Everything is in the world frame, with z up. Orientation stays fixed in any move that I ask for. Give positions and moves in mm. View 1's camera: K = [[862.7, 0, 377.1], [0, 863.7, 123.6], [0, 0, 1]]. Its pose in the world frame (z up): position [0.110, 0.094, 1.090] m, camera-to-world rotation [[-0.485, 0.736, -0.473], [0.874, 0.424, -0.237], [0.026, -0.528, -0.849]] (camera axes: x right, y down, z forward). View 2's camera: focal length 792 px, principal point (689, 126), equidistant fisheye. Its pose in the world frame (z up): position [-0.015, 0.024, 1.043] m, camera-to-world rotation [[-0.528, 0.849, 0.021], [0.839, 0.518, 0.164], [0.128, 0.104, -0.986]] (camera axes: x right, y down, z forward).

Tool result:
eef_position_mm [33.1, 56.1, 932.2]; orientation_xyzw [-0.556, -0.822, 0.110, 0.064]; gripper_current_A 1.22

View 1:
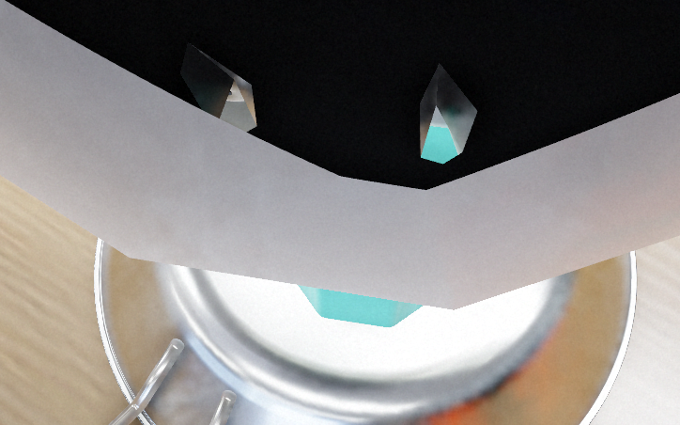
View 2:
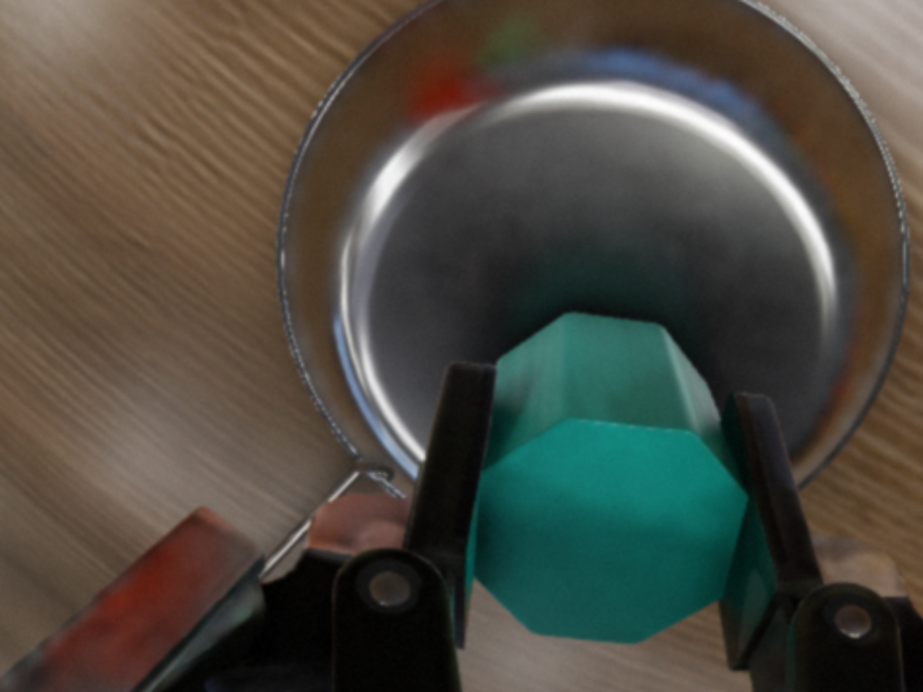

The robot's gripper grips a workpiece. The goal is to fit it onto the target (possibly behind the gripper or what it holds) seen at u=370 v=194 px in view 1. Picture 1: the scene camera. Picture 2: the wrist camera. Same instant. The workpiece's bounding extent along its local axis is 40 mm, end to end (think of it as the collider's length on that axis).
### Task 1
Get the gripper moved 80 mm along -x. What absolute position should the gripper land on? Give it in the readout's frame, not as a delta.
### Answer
[-46.9, 56.1, 932.2]
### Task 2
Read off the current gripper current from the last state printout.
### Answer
1.22 A
